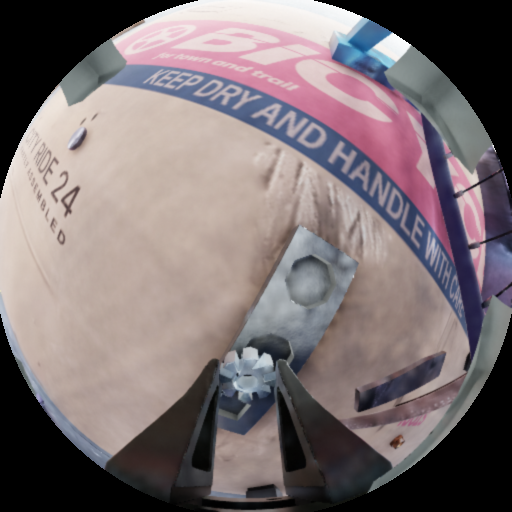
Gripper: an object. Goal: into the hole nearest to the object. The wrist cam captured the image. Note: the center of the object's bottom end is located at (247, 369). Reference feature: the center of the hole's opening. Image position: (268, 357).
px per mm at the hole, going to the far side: 1.3
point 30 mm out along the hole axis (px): (275, 385)
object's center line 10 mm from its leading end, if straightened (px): (247, 379)
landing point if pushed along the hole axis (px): (247, 361)

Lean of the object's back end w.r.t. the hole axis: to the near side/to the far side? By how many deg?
far side, 3°

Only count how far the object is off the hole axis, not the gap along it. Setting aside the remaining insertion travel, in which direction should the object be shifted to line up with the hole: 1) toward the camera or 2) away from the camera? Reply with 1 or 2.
1

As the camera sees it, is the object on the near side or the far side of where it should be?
the far side

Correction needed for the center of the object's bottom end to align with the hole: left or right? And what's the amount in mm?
right, 13 mm

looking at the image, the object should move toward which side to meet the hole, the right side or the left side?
the right side
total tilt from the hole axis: 3°
